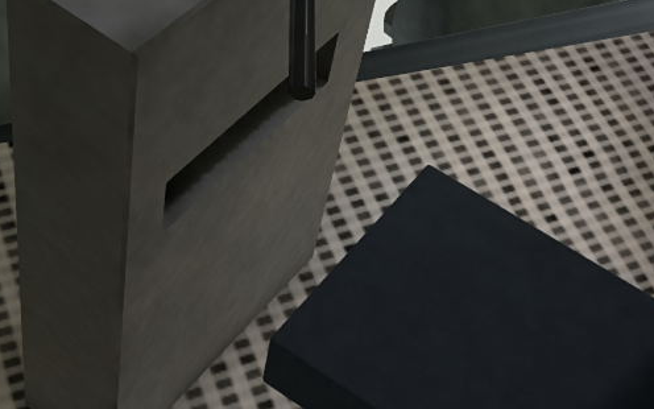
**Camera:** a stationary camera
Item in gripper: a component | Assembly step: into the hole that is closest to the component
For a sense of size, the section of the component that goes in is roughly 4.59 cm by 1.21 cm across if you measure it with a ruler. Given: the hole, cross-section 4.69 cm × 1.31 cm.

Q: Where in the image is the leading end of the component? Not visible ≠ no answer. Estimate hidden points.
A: (348, 265)
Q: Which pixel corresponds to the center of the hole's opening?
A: (254, 127)
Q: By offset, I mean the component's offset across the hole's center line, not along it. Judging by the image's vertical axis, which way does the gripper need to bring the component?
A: Up
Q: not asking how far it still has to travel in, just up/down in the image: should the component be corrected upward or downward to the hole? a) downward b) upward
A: b
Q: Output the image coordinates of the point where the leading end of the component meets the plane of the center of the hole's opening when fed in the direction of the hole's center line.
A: (220, 179)
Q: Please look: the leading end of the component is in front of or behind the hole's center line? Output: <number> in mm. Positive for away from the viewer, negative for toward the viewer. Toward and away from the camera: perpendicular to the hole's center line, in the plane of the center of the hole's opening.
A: 0.0
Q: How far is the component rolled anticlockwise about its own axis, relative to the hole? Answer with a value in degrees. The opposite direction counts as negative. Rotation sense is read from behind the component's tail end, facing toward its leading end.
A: +0.6
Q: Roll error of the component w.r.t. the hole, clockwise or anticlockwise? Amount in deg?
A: Anticlockwise, 0.6 deg
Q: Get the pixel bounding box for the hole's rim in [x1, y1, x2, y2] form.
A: [161, 31, 339, 234]
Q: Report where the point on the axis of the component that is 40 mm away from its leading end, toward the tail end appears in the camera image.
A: (560, 405)
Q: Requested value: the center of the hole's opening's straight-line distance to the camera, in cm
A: 20.8 cm
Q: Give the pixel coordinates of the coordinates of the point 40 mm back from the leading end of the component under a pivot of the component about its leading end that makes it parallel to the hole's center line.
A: (559, 407)
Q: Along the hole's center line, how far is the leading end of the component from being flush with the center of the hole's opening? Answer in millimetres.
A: 26.9 mm
